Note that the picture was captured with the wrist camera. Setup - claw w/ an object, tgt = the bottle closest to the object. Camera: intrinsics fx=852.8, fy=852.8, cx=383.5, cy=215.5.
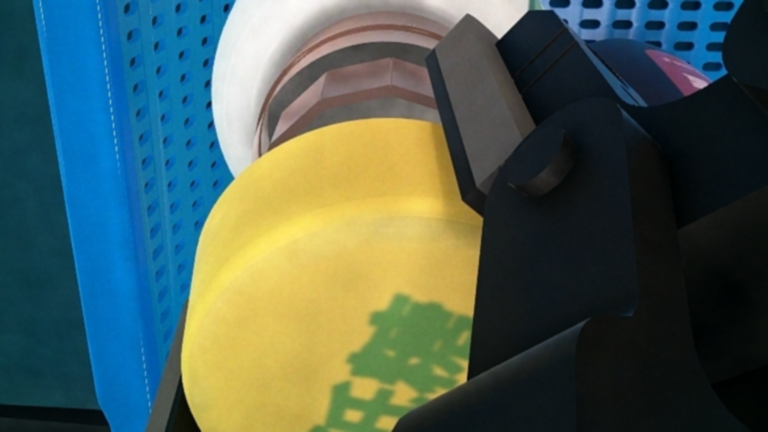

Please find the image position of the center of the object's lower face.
(379, 278)
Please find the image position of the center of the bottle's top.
(384, 213)
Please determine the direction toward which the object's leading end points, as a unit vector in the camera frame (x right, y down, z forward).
[-0.08, -0.56, 0.83]
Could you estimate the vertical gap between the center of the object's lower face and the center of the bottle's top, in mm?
18 mm
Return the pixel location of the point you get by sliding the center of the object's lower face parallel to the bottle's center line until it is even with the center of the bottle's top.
(381, 210)
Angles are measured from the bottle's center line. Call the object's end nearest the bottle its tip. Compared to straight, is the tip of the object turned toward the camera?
Yes
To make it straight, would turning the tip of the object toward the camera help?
No
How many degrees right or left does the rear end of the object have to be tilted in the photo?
6° left.
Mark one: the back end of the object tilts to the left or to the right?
right
